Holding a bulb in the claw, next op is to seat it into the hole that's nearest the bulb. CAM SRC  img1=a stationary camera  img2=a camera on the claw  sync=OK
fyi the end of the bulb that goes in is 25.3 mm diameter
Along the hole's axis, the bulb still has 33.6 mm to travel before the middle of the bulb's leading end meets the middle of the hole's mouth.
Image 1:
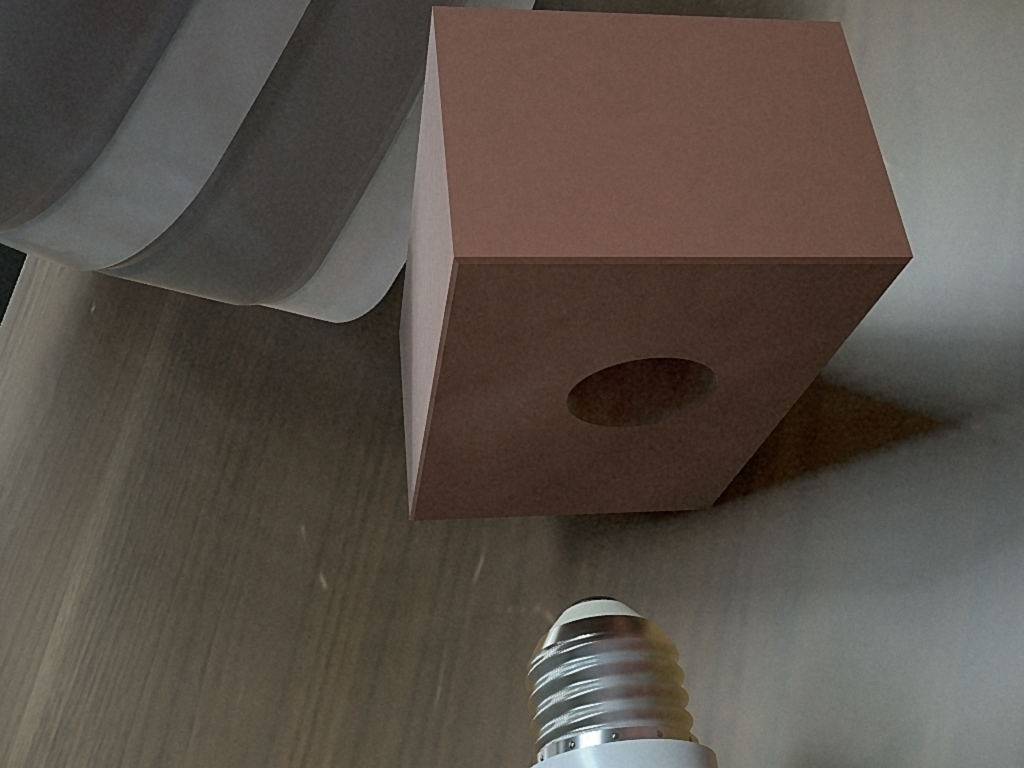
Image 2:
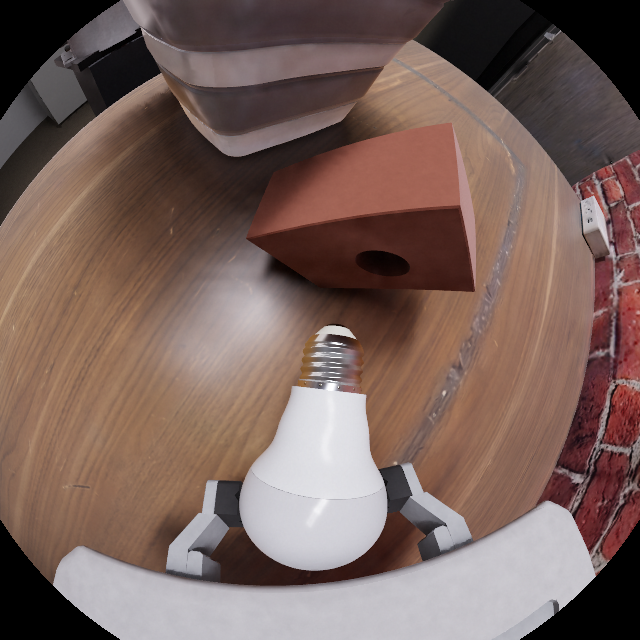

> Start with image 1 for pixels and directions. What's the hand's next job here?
Swing the bulb's back end 8 deg to the far side, pivoting on its leading end. Move the bulb 13 mm right and 7 mm to the near side. Then slide it straight in.
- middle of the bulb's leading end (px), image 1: (593, 603)
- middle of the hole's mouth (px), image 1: (642, 394)
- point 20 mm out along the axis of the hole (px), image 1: (659, 501)
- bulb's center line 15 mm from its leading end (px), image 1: (606, 690)
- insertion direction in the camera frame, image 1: [-0.09, -0.89, 0.45]
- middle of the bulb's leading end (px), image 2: (337, 324)
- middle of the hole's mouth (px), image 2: (382, 264)
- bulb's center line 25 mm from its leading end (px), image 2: (329, 384)
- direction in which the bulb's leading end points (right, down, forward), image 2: [0.13, -0.95, 0.28]
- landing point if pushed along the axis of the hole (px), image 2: (352, 254)
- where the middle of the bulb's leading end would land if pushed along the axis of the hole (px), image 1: (569, 421)
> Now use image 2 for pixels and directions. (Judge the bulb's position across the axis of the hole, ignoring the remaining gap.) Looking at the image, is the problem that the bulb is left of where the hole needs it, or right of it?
It's left of it.
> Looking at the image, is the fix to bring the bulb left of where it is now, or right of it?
The fix is to bring it right.
